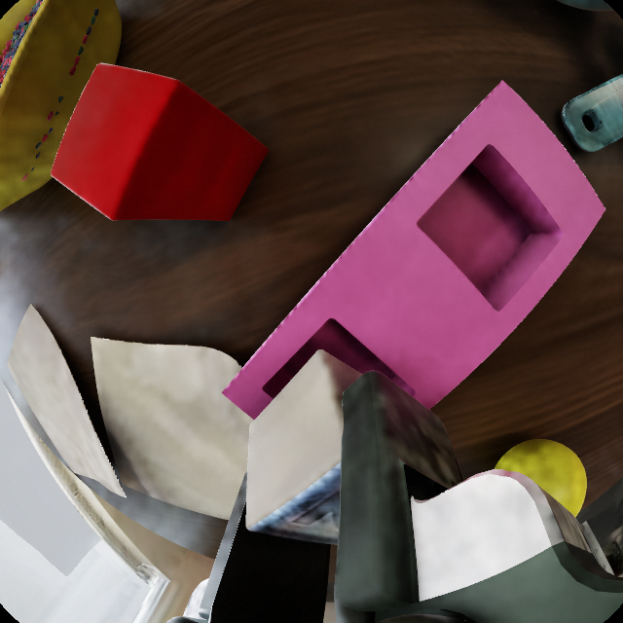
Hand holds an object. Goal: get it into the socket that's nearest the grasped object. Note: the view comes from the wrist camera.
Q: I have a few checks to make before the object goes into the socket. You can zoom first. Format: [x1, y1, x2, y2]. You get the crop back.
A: [200, 230, 470, 500]
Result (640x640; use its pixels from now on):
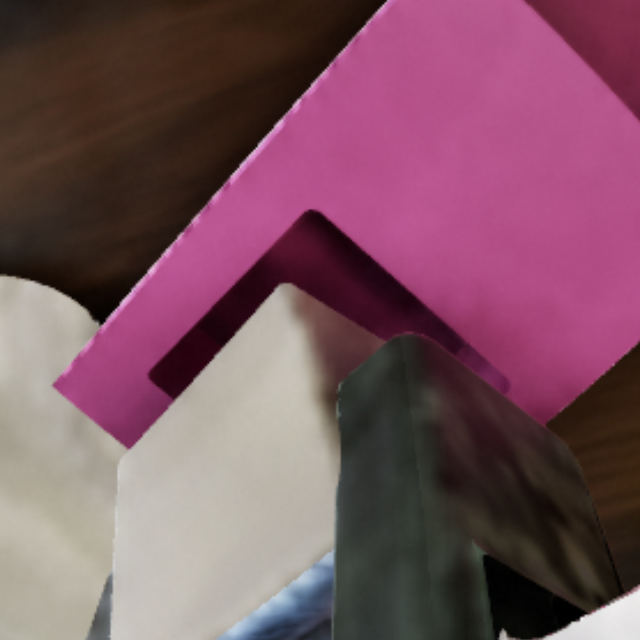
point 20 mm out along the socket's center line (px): [306, 502]
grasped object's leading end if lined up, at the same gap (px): [320, 420]
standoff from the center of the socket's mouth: 7 mm
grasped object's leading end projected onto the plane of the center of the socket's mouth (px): [313, 398]
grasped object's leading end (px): [306, 434]
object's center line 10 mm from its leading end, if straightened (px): [293, 496]

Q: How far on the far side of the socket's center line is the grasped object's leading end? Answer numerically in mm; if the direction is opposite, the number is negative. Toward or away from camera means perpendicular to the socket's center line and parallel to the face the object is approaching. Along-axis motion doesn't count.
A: 2

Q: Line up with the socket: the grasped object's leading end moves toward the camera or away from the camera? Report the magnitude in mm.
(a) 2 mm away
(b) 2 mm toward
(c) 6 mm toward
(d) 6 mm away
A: b

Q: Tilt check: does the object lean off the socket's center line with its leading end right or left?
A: left

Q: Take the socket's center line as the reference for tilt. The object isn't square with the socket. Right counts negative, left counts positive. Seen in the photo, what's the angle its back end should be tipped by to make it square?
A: 18°
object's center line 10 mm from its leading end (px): [326, 506]

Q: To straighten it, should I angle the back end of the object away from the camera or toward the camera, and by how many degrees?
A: Toward the camera, 6 degrees

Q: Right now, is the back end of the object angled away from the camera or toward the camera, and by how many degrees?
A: Away from the camera, 6 degrees
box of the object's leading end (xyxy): [115, 273, 485, 545]

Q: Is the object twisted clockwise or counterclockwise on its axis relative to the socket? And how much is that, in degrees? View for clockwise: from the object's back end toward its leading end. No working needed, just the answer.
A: counterclockwise, 2°

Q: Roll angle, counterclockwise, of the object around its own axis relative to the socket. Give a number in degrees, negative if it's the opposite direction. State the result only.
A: 2
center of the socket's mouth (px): [326, 384]
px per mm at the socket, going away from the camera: 7.7

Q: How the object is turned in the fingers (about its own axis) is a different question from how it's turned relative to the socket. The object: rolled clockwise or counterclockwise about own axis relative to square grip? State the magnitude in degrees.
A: counterclockwise, 1°
